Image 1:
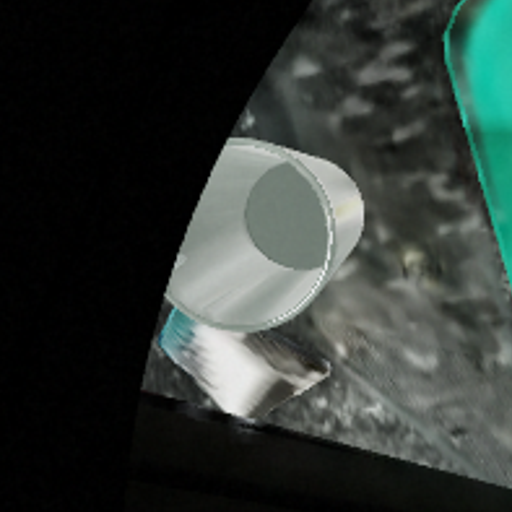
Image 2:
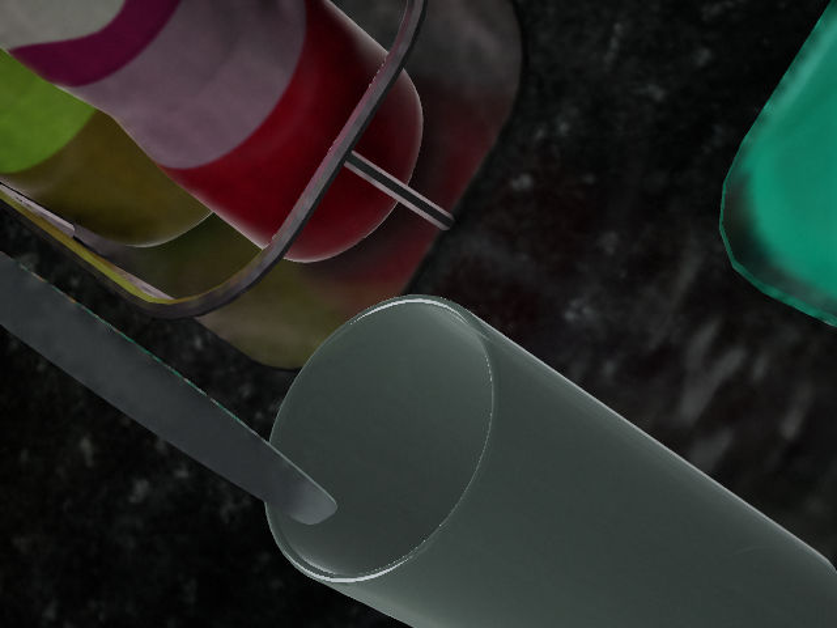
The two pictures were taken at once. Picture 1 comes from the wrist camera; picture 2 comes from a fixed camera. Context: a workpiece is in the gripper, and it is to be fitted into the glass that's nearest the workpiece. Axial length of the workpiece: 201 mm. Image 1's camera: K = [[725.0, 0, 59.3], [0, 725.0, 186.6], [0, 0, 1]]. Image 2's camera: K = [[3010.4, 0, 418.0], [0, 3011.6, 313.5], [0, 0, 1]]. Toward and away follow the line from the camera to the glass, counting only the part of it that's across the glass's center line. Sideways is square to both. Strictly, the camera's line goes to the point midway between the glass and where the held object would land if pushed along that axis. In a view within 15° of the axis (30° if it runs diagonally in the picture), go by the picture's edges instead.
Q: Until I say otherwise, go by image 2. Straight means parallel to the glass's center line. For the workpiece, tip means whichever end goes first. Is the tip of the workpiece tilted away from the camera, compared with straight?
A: No
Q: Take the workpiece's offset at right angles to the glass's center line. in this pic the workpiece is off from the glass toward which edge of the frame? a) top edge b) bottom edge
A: b
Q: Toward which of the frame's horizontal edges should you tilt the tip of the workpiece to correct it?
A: Toward the top edge
